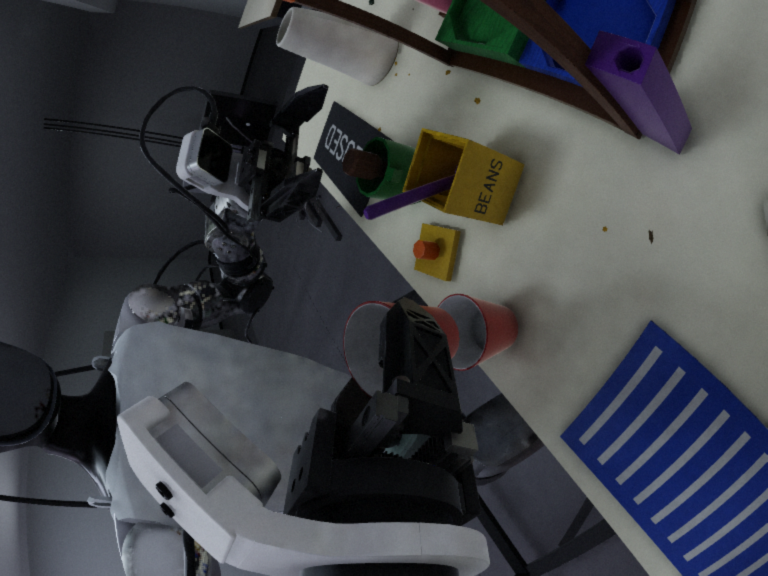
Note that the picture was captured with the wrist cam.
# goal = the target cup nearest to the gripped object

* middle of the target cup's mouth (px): (457, 332)
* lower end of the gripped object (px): (435, 335)
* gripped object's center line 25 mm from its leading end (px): (408, 343)
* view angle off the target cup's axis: 43.5°
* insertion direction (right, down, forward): [0.82, 0.01, 0.58]
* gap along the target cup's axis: 33.1 mm
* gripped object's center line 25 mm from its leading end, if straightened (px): (402, 338)
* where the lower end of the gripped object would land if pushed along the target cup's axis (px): (471, 331)

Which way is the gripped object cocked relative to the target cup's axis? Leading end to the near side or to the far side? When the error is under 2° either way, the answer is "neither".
far side

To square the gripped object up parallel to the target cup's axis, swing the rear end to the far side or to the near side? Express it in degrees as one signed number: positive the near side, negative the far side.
-9.6

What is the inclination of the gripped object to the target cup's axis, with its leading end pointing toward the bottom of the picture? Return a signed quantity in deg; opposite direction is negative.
-7.4

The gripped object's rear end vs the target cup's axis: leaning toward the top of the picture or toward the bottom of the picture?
down

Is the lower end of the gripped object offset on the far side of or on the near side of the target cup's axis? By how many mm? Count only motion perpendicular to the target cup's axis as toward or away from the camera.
12.6 mm to the near side

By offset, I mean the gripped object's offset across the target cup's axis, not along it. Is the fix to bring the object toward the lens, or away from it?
Away from the lens, 12.6 mm.
